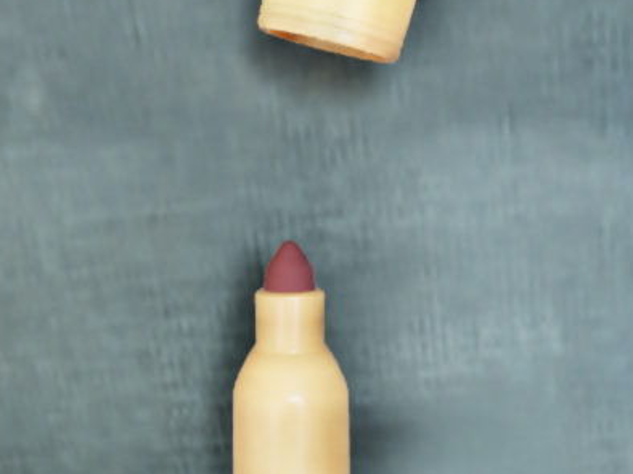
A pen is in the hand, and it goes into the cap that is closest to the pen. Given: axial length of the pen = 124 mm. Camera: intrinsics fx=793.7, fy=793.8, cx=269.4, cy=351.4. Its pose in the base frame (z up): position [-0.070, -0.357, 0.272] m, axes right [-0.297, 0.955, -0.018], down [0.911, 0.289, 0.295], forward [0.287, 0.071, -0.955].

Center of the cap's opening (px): (326, 45)
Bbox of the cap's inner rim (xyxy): [266, 29, 387, 61]
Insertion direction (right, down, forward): [0.23, -0.93, -0.30]
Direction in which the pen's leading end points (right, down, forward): [-0.01, -0.98, -0.22]
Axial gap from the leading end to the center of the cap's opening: 17 mm
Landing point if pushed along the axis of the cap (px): (337, 44)

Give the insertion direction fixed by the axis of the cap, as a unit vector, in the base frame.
[-1.00, -0.07, 0.01]

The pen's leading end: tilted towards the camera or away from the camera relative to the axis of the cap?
Away

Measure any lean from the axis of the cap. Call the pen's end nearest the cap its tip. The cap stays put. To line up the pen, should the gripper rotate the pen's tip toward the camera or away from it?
Rotate the tip 5° toward the camera.

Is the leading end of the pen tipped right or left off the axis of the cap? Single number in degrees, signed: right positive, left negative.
-14

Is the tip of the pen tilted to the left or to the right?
The tip is tilted to the left.

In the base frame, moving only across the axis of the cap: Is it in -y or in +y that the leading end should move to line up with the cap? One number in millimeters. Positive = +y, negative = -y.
-1

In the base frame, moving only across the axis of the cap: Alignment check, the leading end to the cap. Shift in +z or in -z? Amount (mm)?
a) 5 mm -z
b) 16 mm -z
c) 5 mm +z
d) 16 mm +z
a

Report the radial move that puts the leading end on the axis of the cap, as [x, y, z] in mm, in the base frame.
[0.0, -0.7, -4.8]
